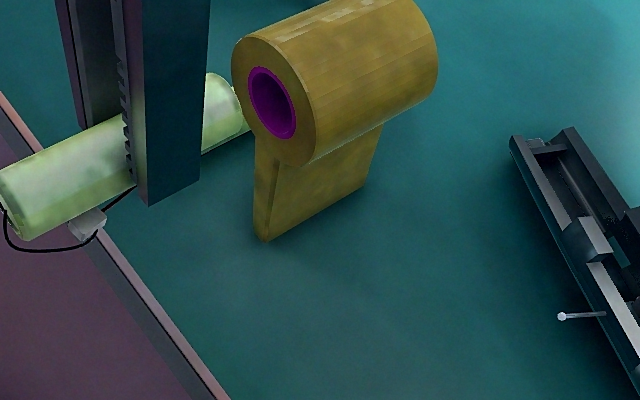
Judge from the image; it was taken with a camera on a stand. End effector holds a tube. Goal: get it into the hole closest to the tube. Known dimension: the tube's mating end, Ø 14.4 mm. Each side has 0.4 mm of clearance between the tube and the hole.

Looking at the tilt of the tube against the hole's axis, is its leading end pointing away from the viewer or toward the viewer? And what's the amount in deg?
1° toward

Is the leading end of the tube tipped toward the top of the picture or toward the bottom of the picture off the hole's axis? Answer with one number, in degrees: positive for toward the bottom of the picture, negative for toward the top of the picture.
-1
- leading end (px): (226, 100)
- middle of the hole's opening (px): (271, 103)
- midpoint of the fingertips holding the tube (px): (137, 148)
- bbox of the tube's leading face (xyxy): [207, 70, 246, 130]
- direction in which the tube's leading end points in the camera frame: [0.76, -0.46, 0.45]
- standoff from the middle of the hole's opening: 10.5 mm
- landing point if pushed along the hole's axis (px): (264, 83)
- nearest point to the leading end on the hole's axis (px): (234, 121)
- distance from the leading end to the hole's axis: 4.9 mm
